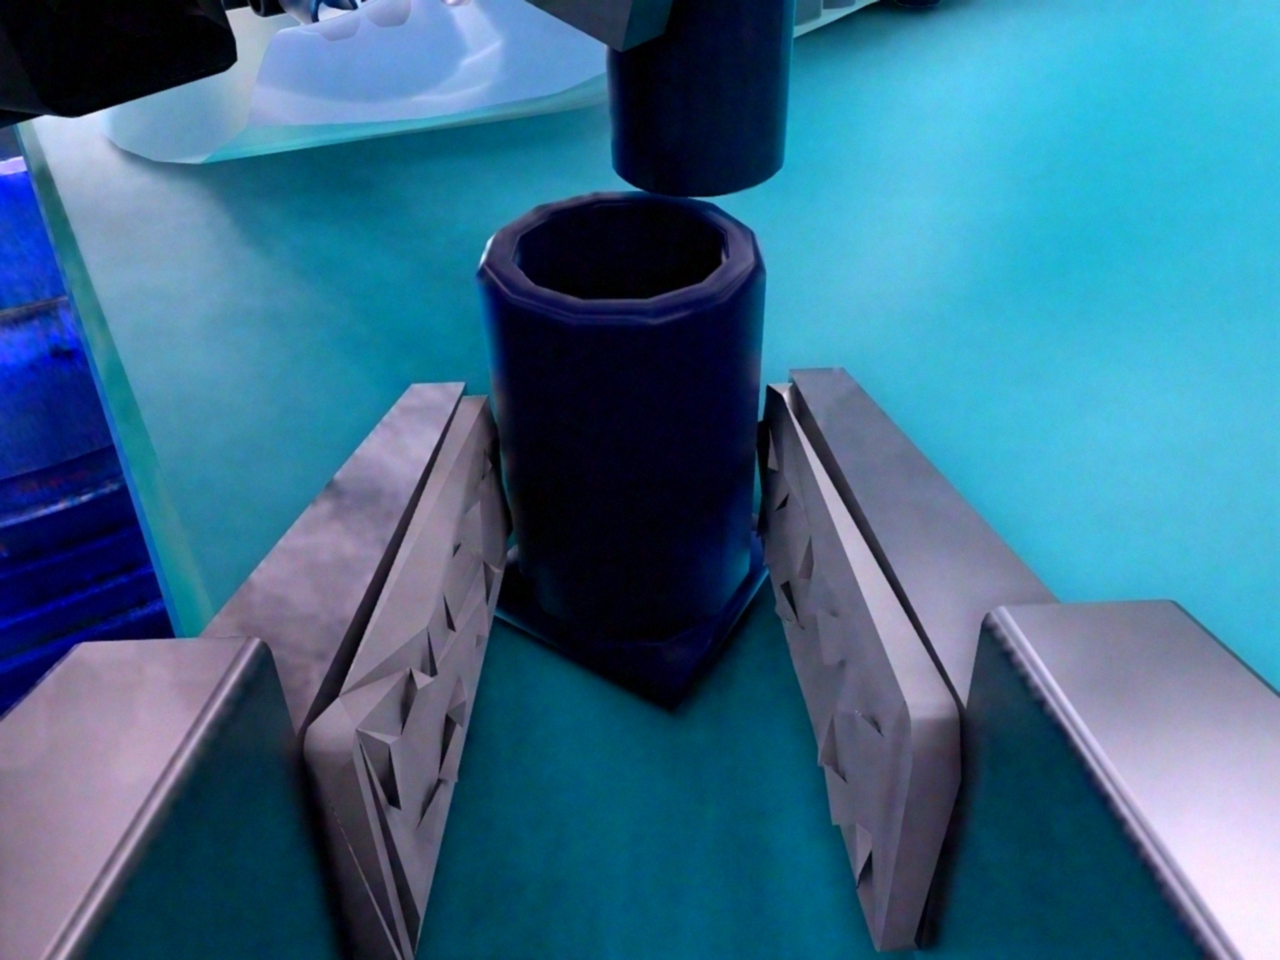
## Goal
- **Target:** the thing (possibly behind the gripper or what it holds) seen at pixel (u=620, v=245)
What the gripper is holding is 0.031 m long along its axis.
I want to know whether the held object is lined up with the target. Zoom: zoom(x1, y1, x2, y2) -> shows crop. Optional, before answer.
zoom(480, 0, 1060, 580)
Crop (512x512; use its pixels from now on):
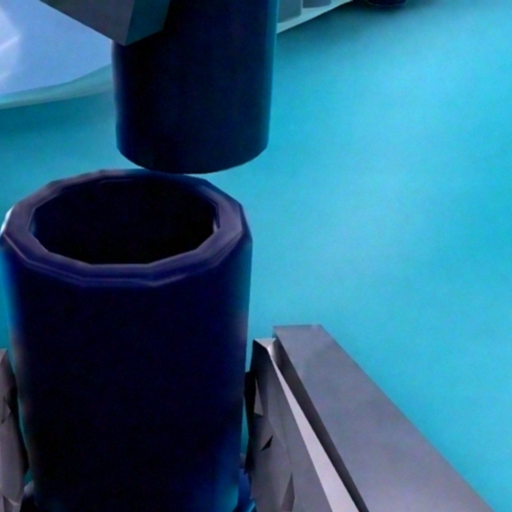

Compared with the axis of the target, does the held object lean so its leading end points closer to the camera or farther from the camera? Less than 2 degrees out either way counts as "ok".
ok

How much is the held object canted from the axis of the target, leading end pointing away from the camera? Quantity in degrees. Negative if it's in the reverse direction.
-1

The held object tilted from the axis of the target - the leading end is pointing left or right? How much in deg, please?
right, 1 degree

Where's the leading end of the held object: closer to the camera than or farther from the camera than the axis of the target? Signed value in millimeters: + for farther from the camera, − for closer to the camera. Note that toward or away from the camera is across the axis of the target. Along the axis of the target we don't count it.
10.2

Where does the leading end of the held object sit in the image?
(192, 146)

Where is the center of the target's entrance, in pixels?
(124, 216)

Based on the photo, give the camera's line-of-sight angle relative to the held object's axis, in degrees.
69 degrees

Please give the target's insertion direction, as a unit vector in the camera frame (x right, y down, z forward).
[0.03, 0.74, 0.67]

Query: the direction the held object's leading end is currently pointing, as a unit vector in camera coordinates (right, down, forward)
[0.04, 0.76, 0.65]

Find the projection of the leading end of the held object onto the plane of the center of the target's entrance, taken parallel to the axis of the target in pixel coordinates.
(191, 159)

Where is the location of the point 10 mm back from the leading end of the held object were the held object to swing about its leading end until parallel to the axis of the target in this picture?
(194, 12)

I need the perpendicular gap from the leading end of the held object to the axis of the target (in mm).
11.5 mm
